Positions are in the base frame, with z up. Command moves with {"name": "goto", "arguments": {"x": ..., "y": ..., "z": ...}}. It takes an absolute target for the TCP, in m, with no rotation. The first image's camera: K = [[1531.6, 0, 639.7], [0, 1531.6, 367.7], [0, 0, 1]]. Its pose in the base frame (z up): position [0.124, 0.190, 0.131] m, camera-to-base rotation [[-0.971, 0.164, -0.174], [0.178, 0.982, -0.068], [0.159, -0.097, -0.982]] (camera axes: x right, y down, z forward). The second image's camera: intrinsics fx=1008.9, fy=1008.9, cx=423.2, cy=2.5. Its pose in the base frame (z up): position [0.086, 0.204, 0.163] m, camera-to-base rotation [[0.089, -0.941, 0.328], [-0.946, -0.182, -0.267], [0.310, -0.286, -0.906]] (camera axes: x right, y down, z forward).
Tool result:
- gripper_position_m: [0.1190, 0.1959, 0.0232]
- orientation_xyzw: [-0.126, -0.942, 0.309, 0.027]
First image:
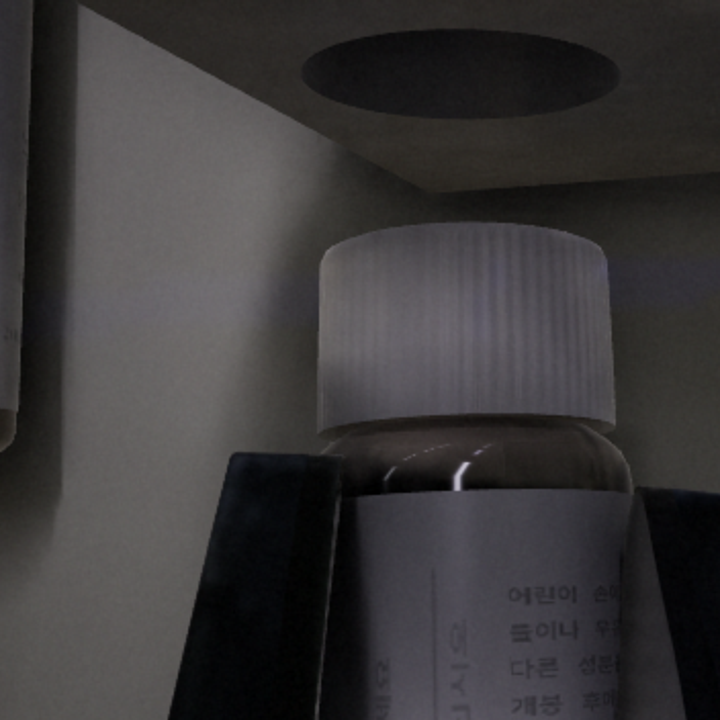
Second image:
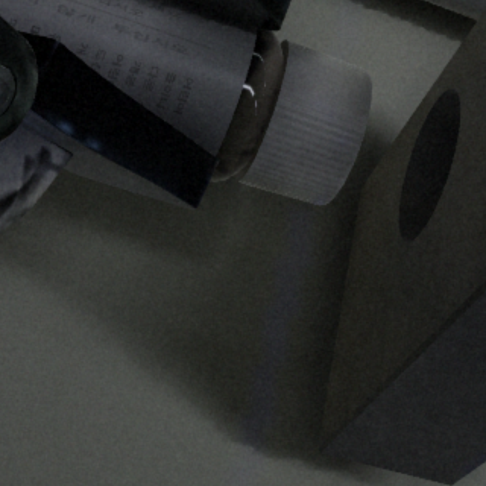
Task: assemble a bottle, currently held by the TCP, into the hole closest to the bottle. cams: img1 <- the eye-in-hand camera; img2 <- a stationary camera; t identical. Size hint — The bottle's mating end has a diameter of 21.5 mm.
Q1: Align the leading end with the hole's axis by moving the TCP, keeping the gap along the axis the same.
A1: {"name": "goto", "arguments": {"x": 0.1190, "y": 0.1959, "z": 0.0233}}
